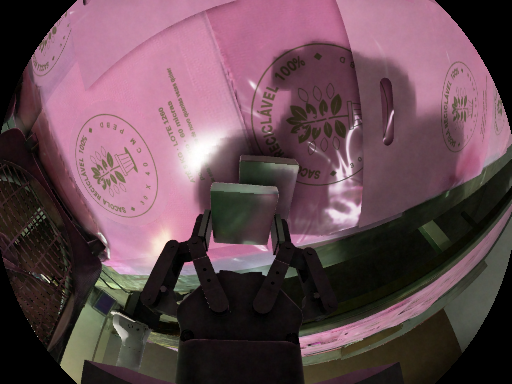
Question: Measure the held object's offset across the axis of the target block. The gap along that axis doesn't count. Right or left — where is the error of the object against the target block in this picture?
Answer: Left
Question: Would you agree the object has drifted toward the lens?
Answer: No
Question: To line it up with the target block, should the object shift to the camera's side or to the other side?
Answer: the camera's side
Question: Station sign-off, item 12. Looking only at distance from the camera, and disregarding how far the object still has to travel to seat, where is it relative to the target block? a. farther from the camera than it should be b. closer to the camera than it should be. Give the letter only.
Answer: a
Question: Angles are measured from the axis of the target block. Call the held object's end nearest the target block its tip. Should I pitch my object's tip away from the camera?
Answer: Yes.
